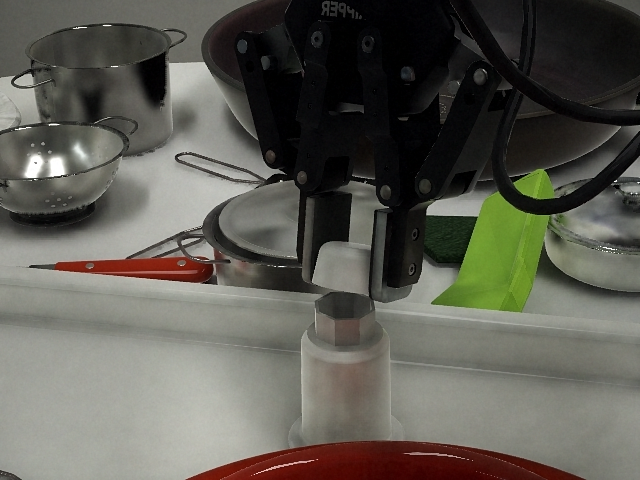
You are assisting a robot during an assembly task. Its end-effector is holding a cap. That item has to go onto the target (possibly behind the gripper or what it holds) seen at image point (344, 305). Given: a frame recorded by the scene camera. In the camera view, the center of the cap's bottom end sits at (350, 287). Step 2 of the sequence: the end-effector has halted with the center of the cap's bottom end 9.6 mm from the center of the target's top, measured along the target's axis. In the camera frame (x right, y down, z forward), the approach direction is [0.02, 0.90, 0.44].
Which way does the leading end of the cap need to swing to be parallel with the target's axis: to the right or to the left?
right
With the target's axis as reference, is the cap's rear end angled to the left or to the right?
right
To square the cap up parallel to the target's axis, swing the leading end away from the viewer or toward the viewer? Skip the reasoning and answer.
away
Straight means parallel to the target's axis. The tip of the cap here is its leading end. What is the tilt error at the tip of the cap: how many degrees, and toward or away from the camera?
20° toward the camera
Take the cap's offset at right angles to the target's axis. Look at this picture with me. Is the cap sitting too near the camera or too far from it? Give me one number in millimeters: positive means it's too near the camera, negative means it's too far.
+2.0 mm
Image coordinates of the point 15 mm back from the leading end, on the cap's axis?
(355, 251)
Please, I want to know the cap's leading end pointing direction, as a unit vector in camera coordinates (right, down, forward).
[-0.14, 0.98, 0.10]
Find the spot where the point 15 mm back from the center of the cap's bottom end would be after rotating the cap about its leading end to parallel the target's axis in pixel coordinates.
(350, 254)
